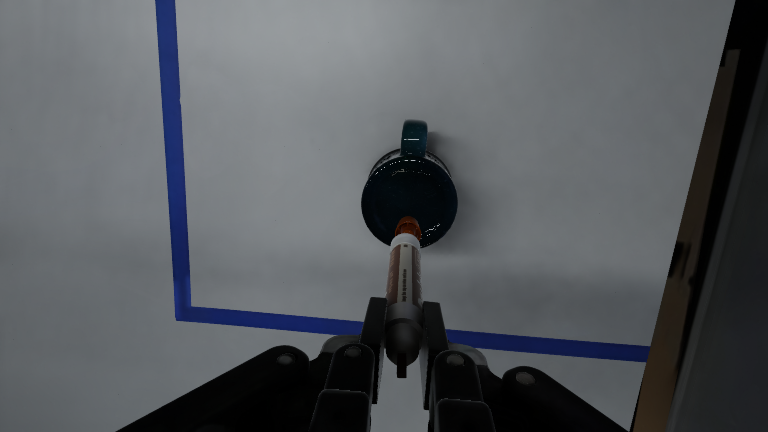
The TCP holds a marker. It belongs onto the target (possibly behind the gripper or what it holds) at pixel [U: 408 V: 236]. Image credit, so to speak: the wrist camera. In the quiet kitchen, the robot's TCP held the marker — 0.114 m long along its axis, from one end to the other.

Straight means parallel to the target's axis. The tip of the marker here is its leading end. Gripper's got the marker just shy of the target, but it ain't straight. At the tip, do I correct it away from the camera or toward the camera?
Away
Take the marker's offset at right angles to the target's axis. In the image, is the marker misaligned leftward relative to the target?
Yes
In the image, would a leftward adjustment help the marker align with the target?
No
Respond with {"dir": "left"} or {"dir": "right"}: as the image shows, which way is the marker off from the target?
{"dir": "left"}
